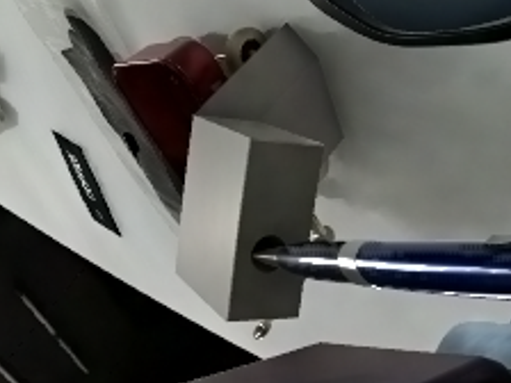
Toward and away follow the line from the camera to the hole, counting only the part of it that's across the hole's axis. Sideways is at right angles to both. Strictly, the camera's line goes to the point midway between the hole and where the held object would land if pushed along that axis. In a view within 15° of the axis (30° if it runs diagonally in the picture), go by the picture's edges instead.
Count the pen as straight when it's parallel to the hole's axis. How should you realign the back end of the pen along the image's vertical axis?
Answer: Tilt it down
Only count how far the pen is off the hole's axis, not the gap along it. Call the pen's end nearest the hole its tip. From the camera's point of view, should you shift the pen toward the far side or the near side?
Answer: The far side
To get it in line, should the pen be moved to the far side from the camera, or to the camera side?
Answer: To the far side from the camera, 5 mm.
